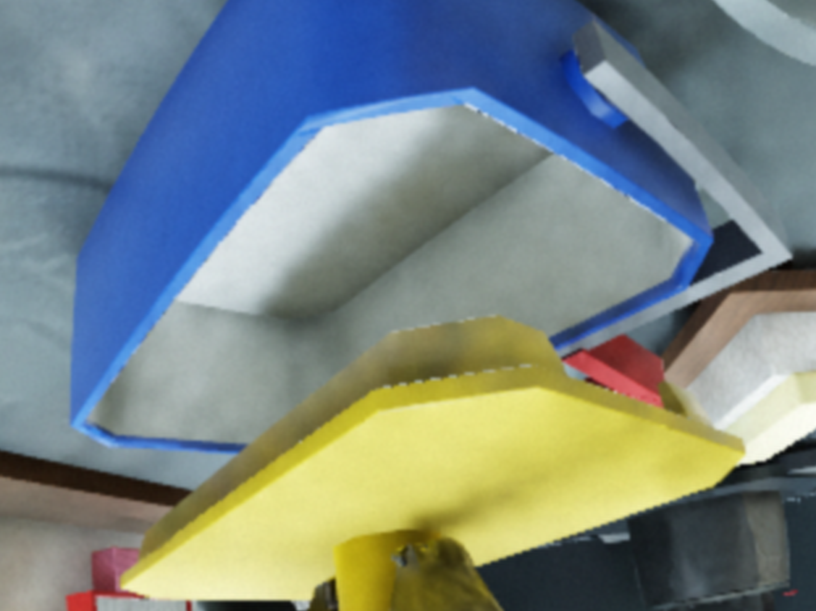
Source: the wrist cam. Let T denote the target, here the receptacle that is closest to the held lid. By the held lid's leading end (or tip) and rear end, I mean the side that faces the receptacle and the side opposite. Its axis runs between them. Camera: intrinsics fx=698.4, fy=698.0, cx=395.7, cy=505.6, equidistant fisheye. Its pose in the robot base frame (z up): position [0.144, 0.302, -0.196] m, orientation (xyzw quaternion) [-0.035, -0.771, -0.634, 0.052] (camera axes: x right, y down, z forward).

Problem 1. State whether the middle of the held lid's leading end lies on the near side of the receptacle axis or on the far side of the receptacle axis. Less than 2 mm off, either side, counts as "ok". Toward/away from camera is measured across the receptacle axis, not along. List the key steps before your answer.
Leading end at [381, 478], receptacle at [343, 355]
Gap along the axis ≈ 19.8 mm
Pushed straight in, it lands at [369, 383]
Its miss has a component of 31.7 px to the far side
Scale that way ≈ 2.0 px/mm
Offset = 31.7 / 2.0 = 15.8 mm
Final answer: far side
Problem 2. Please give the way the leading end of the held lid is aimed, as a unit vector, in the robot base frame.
[-0.01, 0.08, -1.00]
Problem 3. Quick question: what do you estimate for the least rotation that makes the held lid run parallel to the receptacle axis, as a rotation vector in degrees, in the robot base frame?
[-5, -1, 0]
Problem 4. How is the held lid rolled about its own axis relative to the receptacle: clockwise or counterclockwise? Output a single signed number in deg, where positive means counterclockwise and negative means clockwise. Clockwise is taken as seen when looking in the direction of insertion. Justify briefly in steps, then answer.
Across its leading end, its midline runs from [225, 460] to [499, 493]
Matched to the receptacle, that would run from [226, 459] to [498, 493]
So it's rolled about 1° counterclockwise
Final answer: 1
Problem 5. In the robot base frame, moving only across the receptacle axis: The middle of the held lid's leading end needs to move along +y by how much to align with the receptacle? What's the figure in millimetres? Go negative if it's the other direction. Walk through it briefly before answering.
Move right ≈ -4.2 mm, along [-1.00, 0.00, 0.00]
Move to the far side ≈ -15.8 mm, along [0.00, 1.00, 0.00]
y: -4.2 × 0.0 + -15.8 × 1.0 = -15.8 mm
Final answer: -15.8
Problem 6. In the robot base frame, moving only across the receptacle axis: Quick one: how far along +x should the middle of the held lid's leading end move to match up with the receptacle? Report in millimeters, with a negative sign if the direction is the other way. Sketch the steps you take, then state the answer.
Move right ≈ -4.2 mm, along [-1.00, 0.00, 0.00]
Move to the far side ≈ -15.8 mm, along [0.00, 1.00, 0.00]
x: -4.2 × -1.0 + -15.8 × 0.0 = 4.2 mm
Final answer: 4.2
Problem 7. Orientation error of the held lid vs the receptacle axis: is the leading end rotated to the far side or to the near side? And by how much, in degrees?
far side, 5°
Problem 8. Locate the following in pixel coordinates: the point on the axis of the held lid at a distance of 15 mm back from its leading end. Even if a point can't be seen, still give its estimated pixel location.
[390, 554]
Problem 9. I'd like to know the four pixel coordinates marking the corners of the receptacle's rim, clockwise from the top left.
[384, 66], [726, 265], [331, 458], [71, 441]
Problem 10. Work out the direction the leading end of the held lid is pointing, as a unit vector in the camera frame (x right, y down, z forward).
[-0.12, -0.96, 0.27]
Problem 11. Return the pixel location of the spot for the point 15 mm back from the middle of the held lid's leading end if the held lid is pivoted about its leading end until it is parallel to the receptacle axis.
[391, 555]
